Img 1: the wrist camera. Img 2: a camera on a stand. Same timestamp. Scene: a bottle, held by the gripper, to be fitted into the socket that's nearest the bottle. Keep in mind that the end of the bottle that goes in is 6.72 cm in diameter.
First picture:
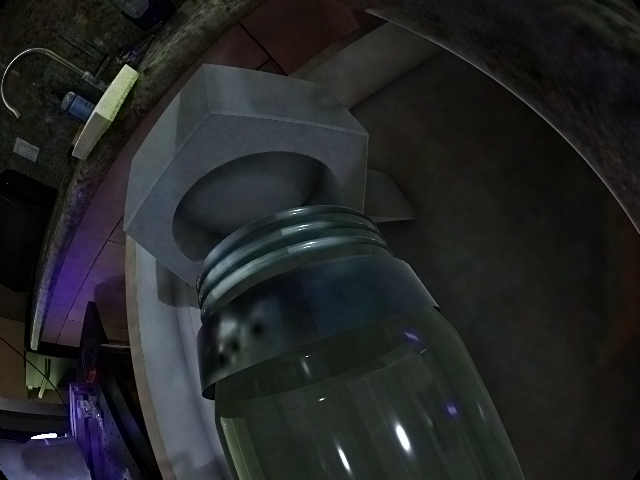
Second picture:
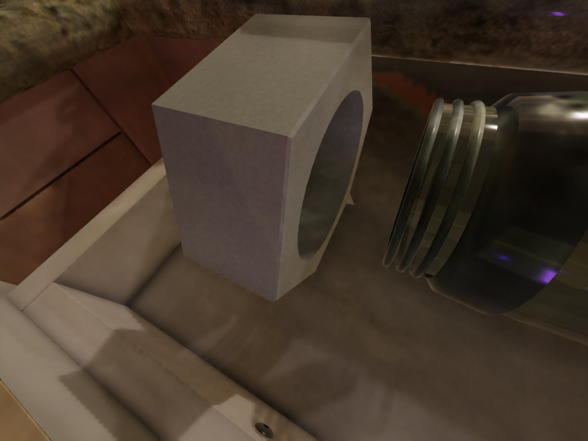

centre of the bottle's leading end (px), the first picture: [292, 273]
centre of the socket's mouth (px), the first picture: [260, 223]
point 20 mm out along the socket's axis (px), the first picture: [275, 267]
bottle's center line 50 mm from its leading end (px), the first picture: [350, 424]
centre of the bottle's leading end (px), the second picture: [405, 188]
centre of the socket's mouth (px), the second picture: [334, 184]
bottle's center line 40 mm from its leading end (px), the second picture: [540, 217]
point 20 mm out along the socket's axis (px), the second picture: [383, 198]
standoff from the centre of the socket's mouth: 26 mm
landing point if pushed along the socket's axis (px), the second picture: [340, 171]
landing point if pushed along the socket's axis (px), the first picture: [269, 213]
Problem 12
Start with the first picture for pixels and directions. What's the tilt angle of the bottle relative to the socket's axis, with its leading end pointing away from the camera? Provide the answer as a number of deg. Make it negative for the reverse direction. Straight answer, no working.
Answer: +3.7
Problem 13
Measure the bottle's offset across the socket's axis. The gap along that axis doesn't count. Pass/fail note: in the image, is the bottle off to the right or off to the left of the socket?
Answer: Off to the right
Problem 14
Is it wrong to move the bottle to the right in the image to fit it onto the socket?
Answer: Yes
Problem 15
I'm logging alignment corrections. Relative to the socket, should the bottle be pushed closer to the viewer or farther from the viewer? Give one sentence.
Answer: It should be pushed farther from the viewer.
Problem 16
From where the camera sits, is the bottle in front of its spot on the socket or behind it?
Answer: in front
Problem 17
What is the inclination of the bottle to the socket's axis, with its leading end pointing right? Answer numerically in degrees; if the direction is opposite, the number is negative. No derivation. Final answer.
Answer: +1.5
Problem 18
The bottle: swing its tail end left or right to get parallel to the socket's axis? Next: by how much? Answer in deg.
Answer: right, 1.5°
